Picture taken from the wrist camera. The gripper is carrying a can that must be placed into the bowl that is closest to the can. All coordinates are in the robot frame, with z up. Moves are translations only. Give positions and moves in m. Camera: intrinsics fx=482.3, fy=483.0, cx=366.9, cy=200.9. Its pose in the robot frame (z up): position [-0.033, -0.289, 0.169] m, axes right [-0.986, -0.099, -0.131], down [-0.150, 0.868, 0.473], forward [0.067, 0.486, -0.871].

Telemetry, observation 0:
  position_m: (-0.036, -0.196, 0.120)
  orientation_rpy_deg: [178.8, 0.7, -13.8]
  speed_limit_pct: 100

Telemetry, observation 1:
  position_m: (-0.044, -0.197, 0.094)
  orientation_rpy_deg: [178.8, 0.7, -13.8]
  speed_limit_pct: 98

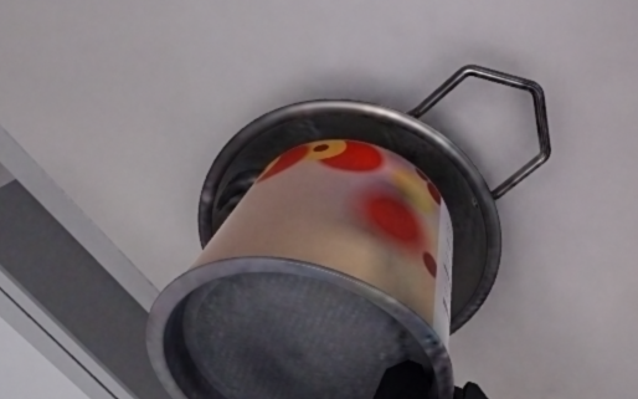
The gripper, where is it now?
(-0.044, -0.197, 0.094)
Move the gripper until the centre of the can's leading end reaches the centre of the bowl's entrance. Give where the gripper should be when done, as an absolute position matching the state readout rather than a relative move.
(-0.043, -0.188, 0.090)
